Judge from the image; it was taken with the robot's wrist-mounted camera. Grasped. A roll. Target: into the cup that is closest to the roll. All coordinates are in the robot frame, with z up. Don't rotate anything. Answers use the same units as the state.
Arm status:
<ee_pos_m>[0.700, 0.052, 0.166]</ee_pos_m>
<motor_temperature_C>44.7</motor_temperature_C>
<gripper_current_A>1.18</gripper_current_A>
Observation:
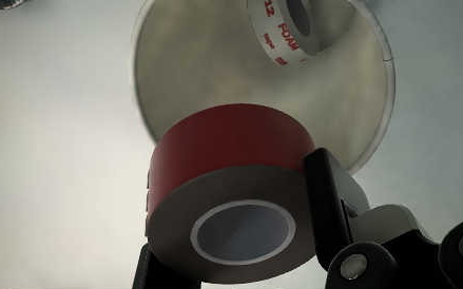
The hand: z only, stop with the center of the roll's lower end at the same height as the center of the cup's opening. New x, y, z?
[0.700, 0.052, 0.148]
